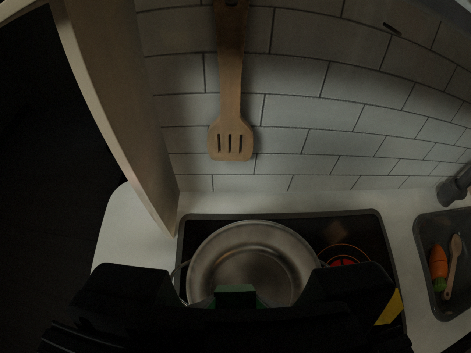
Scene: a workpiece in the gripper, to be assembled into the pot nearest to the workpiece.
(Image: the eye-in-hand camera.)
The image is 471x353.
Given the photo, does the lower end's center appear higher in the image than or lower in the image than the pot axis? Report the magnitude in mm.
22 mm lower

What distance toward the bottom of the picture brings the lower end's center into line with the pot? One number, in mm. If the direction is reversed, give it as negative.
-22

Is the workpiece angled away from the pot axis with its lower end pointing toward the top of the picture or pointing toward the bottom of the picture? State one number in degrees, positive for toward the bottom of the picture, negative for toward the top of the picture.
-17

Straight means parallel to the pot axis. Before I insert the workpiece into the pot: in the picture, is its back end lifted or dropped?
Dropped

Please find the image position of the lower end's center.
(235, 306)

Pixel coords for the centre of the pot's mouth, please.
(257, 282)

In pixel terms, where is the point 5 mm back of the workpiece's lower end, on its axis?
(235, 308)

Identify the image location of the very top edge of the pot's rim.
(254, 222)

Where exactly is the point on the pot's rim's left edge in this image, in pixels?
(189, 280)

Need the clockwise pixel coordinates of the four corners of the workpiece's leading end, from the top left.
(217, 284), (251, 283), (253, 327), (219, 328)

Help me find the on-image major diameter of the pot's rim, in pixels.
132

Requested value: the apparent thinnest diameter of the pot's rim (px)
125

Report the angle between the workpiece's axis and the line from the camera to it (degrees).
13

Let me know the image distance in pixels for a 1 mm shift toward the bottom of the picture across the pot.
1.1

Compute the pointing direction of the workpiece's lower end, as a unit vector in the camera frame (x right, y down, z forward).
[-0.01, 0.34, 0.94]

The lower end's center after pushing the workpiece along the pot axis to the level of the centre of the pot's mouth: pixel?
(235, 307)

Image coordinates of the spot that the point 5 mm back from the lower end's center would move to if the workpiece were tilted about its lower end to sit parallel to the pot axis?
(235, 306)
